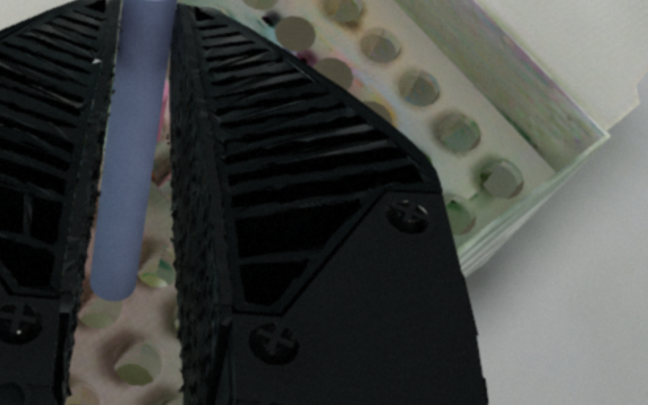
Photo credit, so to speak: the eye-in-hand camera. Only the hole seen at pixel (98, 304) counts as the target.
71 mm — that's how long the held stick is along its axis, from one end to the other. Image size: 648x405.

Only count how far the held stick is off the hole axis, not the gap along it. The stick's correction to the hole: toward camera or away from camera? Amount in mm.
Toward camera, 4 mm.

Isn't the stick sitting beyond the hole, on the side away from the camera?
Yes

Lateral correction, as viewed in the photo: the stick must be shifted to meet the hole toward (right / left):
Left

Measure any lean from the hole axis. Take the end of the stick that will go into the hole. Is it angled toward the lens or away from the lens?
Toward the lens

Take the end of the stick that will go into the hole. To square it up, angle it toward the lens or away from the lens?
Away from the lens
